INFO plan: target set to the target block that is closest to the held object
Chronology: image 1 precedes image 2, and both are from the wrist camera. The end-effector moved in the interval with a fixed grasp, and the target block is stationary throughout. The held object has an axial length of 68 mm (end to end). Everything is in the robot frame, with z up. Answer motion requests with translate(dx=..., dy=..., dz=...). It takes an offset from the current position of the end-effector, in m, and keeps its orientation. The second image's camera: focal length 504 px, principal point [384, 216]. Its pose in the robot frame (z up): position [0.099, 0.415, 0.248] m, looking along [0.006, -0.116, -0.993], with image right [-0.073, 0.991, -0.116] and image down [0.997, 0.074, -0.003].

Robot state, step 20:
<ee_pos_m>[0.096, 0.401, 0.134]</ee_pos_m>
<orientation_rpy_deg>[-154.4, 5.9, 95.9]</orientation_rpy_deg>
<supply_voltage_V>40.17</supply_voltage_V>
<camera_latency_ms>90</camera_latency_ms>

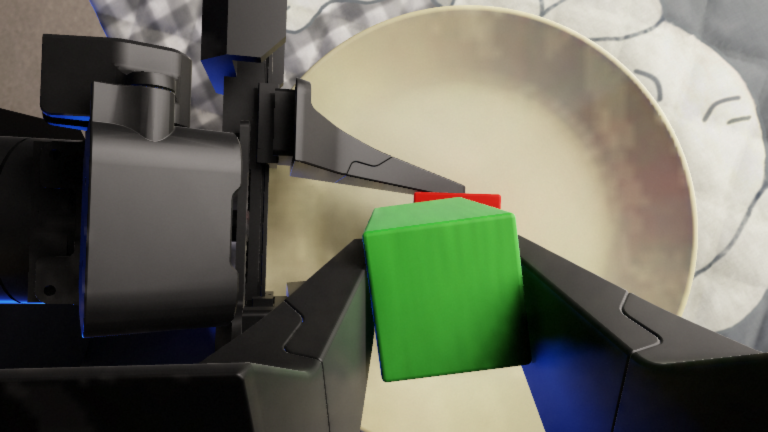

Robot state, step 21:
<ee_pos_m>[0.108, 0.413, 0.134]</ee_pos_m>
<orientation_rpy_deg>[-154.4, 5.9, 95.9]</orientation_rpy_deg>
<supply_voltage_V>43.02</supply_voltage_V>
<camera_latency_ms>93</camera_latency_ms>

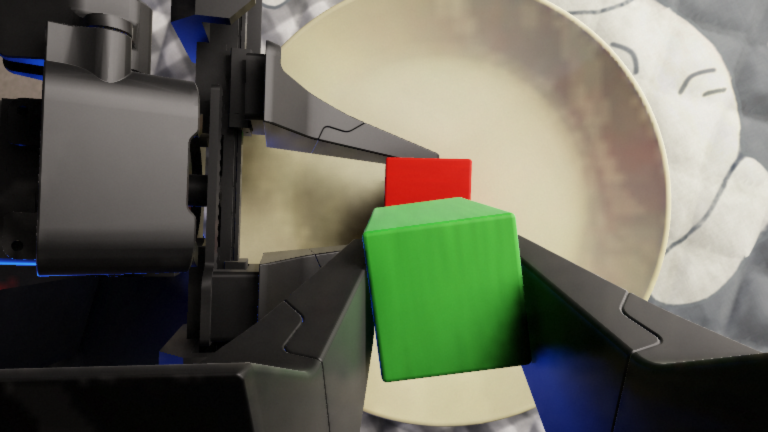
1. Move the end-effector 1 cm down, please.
translate(dx=0.000, dy=0.000, dz=-0.010)
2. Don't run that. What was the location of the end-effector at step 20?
[0.096, 0.401, 0.134]
